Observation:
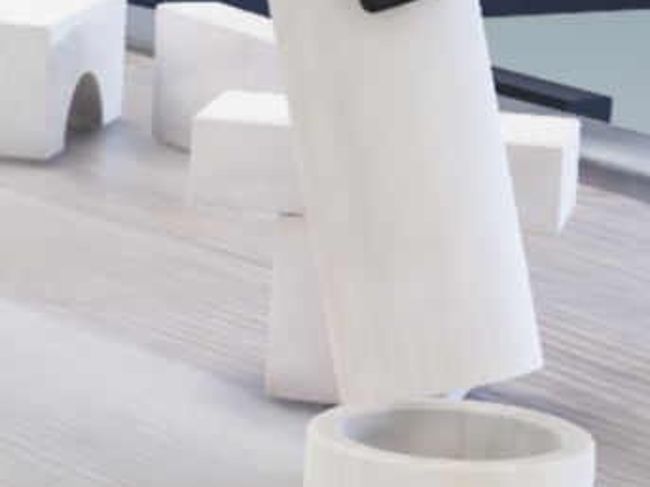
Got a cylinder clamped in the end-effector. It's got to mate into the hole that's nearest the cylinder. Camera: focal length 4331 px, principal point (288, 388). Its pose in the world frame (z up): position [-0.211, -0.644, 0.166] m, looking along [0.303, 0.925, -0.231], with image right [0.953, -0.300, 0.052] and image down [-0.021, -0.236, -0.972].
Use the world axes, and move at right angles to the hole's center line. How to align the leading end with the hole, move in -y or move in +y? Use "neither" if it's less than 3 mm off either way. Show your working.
Move right ≈ 1.8 mm, along [0.94, -0.35, 0.00]
Move away from the camera ≈ 0.5 mm, along [0.35, 0.94, 0.00]
y: 1.8 × -0.35 + 0.5 × 0.94 = -0.2 mm
So: neither
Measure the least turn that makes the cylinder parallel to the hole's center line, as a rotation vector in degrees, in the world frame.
[12, 11, 0]
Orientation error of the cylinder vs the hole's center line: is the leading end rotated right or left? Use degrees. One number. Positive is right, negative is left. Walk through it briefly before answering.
Leading end at (442, 383)
50 mm back along its center line: (380, 45)
If it were straight, that would be at (463, 44)
The difference has a component of 83.8 px left
At about 6.94 px/mm, that's 83.8 / 6.94 = 12.1 mm
Its top leans asin(12.1 / 50) = 14° that way, so its leading end points right
So: 14
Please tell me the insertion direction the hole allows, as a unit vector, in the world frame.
[0.00, 0.00, -1.00]
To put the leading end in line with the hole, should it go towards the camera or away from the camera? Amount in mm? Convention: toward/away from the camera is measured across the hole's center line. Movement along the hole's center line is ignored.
away, 0.5 mm
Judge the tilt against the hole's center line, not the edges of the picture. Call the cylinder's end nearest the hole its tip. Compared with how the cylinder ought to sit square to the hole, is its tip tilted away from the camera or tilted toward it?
Toward it
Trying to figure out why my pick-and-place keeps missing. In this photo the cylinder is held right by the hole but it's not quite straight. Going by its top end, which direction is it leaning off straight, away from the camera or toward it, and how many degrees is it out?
Away from the camera, 8°
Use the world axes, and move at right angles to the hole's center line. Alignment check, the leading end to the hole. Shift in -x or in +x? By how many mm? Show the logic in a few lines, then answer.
Move right ≈ 1.8 mm, along [0.94, -0.35, 0.00]
Move away from the camera ≈ 0.5 mm, along [0.35, 0.94, 0.00]
x: 1.8 × 0.94 + 0.5 × 0.35 = 1.9 mm
So: +x, 1.9 mm
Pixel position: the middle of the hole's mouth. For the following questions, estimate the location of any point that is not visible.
(451, 430)
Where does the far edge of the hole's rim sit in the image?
(453, 403)
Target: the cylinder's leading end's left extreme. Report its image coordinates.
(341, 402)
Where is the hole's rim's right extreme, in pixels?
(567, 437)
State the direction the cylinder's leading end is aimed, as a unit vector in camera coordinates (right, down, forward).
[0.18, 0.98, 0.09]
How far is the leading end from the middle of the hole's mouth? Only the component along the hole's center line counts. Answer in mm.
7.0 mm
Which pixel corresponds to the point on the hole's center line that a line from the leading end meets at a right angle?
(454, 383)
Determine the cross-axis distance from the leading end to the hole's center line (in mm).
1.9 mm
